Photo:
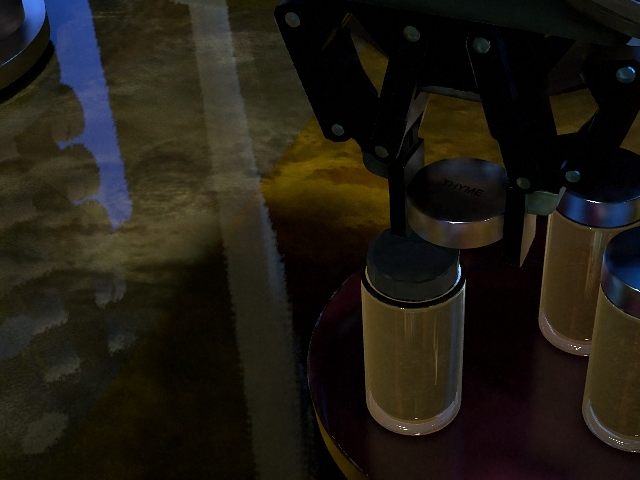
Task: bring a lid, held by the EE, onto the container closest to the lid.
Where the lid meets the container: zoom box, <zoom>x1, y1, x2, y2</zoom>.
<zoom>300, 70, 580, 350</zoom>
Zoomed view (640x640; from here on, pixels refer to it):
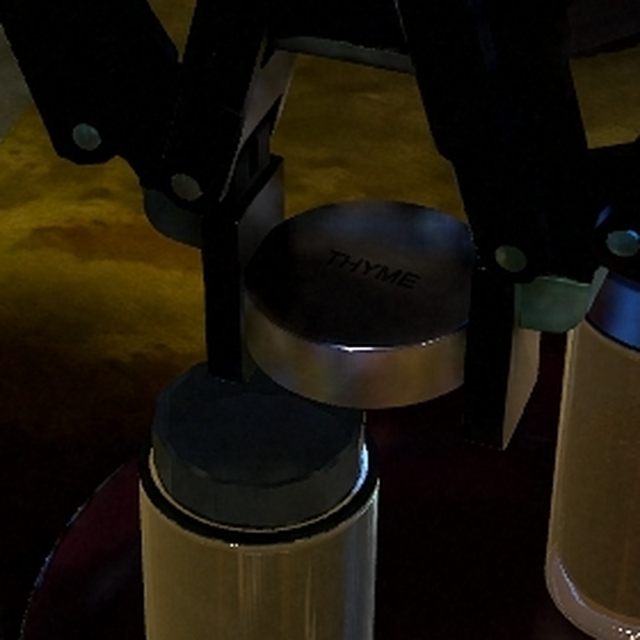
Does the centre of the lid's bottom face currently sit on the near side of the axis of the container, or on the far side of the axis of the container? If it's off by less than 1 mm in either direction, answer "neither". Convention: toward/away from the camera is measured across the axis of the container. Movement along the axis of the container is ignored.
far side
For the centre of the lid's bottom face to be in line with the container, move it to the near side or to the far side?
near side
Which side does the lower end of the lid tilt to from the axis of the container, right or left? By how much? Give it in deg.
right, 1°
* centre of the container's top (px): (258, 417)
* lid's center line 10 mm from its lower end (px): (370, 282)
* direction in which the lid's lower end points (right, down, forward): [0.08, 0.77, 0.63]
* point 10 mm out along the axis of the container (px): (257, 373)
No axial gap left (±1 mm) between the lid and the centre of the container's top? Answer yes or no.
no
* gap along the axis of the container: 15.7 mm
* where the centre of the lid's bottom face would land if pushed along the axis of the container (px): (368, 398)
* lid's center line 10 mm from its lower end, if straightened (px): (372, 283)
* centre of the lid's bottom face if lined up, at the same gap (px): (257, 348)
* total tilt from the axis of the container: 1°
